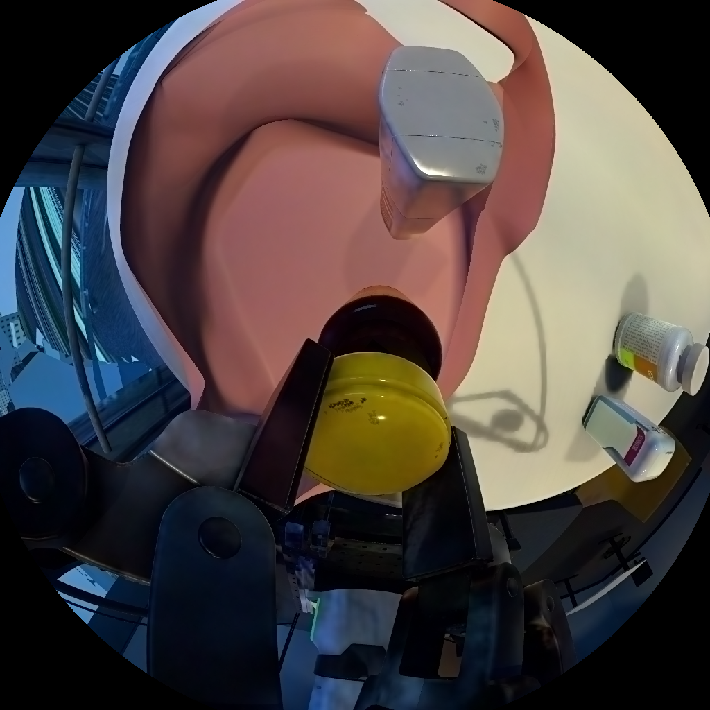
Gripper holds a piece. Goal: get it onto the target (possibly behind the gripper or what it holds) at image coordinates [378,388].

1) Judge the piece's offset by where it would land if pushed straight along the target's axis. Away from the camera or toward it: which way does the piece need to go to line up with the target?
toward
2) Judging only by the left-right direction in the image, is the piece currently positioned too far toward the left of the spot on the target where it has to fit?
Yes
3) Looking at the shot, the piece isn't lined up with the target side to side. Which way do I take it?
Right
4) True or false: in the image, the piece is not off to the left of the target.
False
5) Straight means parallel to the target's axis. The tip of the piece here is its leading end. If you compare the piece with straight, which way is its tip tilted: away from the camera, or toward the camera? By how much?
Toward the camera, 13 degrees
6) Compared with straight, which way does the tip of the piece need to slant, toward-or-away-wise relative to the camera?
Away from the camera
